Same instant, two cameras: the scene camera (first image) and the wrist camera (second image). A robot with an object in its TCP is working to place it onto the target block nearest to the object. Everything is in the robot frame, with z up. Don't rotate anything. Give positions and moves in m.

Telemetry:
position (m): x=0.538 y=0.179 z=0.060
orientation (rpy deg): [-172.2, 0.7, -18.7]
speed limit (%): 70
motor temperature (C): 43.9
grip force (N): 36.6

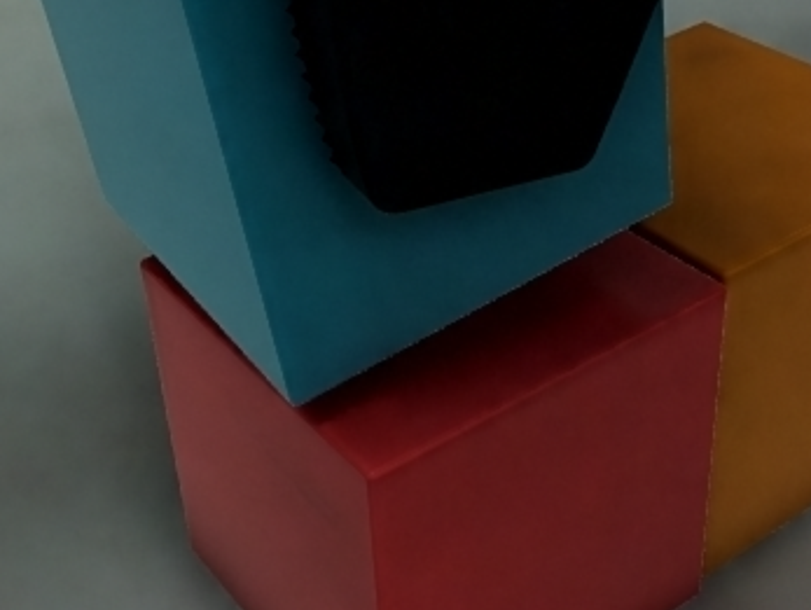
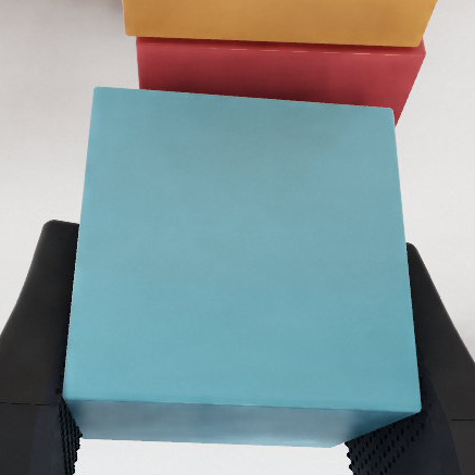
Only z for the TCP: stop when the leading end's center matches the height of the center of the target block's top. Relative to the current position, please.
x=0.000 y=0.000 z=-0.005

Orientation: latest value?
[-172.2, 0.7, -18.7]

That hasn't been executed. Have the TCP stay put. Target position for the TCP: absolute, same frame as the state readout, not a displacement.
x=0.538 y=0.179 z=0.060
